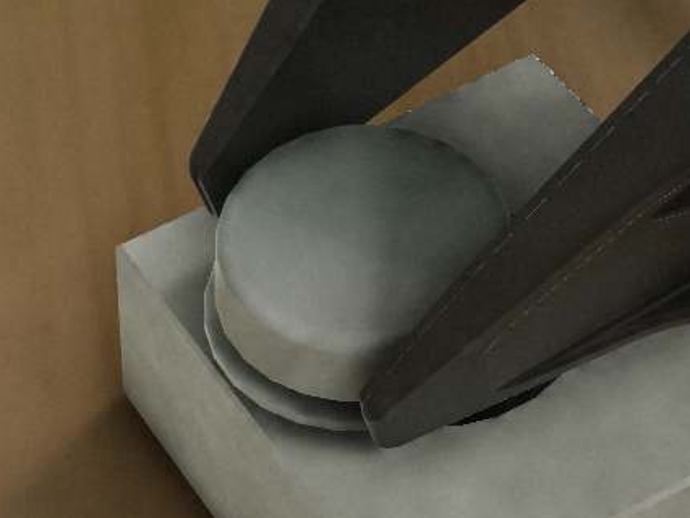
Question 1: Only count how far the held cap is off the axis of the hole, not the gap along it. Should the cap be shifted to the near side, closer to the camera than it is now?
No
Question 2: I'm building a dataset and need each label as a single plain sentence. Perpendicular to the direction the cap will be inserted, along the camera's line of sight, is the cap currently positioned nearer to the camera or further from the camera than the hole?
It is positioned nearer to the camera.
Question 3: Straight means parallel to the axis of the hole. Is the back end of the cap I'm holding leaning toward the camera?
Yes.
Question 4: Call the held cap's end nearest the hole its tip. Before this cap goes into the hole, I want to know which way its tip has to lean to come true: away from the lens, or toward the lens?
Toward the lens
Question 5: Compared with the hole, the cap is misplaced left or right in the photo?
Left
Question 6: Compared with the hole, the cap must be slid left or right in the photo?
Right
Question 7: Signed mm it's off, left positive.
8 mm
